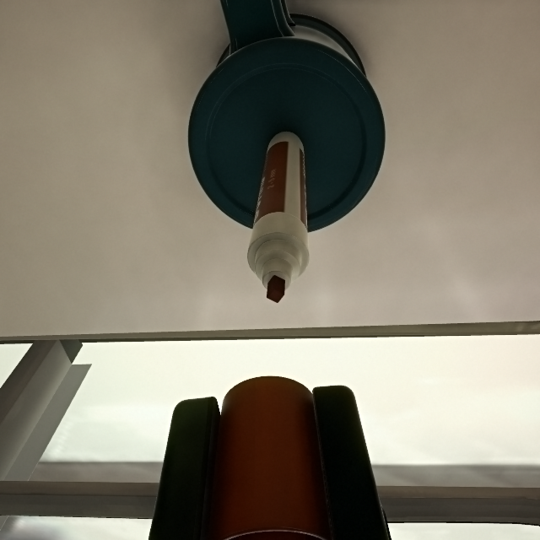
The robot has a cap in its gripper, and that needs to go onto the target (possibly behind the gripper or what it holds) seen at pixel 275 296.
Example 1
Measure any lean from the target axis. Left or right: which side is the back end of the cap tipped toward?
Right

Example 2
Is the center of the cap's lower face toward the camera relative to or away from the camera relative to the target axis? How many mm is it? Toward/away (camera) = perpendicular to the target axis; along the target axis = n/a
3 mm away

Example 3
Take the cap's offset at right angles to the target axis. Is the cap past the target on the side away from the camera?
Yes

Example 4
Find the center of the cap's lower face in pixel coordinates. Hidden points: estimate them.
(268, 405)

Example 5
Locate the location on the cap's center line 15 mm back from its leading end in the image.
(270, 482)

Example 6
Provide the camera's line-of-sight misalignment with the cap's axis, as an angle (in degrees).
54

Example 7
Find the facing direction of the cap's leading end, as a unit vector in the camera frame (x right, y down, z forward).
[-0.02, -0.59, 0.81]

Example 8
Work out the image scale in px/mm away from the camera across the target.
3.1

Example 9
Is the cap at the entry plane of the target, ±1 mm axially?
no

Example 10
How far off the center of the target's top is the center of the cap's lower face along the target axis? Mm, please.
31 mm

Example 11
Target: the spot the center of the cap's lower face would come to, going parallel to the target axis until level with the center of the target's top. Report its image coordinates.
(275, 304)

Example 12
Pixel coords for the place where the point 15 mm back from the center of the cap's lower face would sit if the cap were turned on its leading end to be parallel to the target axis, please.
(263, 481)
